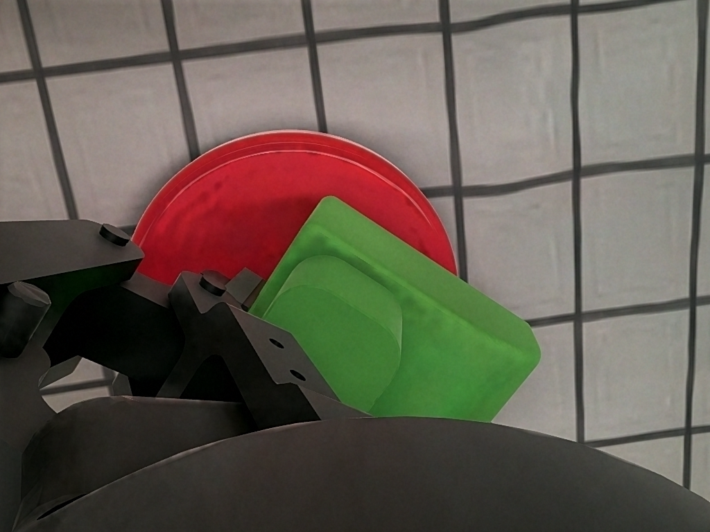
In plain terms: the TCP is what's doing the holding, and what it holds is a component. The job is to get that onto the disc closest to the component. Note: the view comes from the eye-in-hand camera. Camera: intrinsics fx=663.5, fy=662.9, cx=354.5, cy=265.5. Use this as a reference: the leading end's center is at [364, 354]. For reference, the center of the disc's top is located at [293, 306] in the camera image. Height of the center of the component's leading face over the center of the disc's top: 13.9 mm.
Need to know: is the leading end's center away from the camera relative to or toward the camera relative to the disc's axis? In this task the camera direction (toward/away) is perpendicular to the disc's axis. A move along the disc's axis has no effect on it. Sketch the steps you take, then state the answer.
Leading end at [364, 354], disc at [293, 306]
Gap along the axis ≈ 13.9 mm
Pushed straight on, it lands at [360, 335]
Its miss has a component of 33.3 px away from the camera
Scale that way ≈ 3.23 px/mm
Offset = 33.3 / 3.23 = 10.3 mm
Answer: away
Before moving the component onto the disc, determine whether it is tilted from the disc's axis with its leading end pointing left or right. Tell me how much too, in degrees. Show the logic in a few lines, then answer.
Leading end at [364, 354]
20 mm back along its center line: [358, 387]
If it were straight, that would be at [370, 387]
The difference has a component of 11.7 px left
At about 4.1 px/mm, that's 11.7 / 4.1 = 2.9 mm
Its back end leans asin(2.9 / 20) = 8° that way, so its leading end points right
Answer: right, 8°
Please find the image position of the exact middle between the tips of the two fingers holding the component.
[355, 384]
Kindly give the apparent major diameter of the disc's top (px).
331 px
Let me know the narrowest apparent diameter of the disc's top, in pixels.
309 px
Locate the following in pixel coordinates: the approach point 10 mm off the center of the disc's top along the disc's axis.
[292, 318]
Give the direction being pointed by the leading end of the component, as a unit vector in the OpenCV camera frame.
[0.08, -0.28, 0.96]
